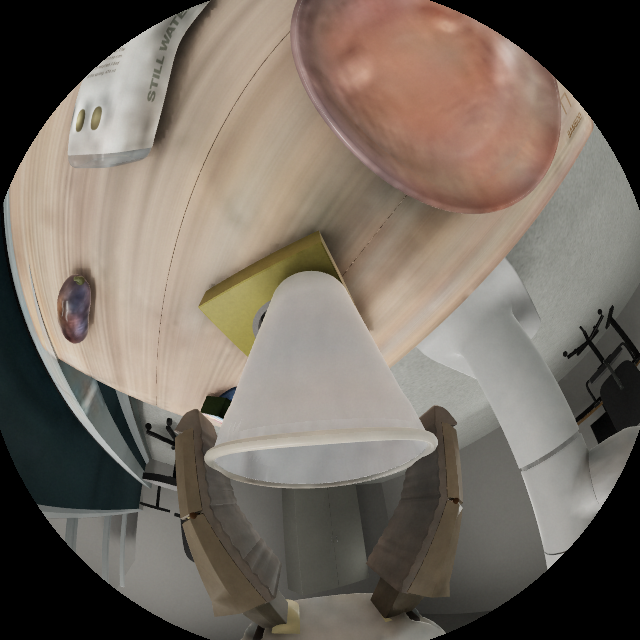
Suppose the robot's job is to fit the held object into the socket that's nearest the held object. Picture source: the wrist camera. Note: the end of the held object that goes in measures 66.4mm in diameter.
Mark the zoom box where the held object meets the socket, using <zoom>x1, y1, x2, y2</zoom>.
<zoom>100, 140, 470, 510</zoom>
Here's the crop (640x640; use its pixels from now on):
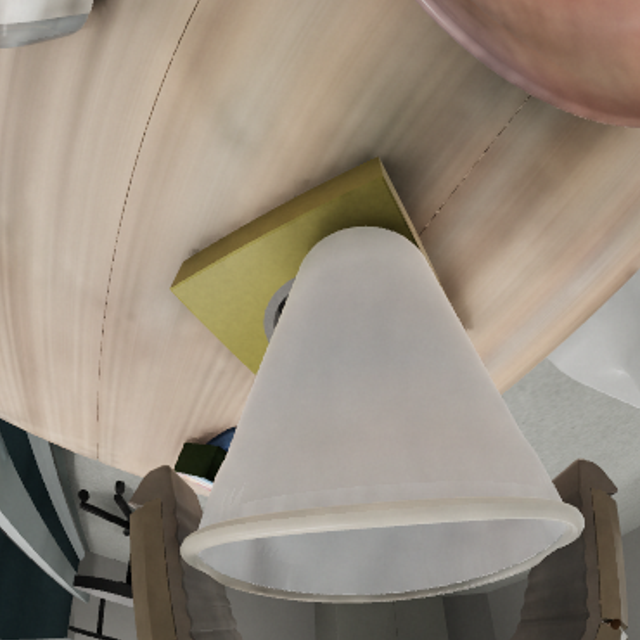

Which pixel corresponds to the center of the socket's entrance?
[339, 329]

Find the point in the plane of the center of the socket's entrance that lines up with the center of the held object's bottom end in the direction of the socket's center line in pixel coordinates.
[363, 275]

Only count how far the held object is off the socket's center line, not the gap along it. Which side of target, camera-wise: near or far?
Near.

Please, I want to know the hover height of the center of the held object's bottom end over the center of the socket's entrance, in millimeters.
5.6

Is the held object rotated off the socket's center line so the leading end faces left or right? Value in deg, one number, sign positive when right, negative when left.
1

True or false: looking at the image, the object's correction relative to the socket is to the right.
False

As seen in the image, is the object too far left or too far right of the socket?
Too far right

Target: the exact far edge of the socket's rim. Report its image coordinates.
[343, 372]

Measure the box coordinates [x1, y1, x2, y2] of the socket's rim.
[274, 275, 404, 372]

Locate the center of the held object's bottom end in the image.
[364, 282]
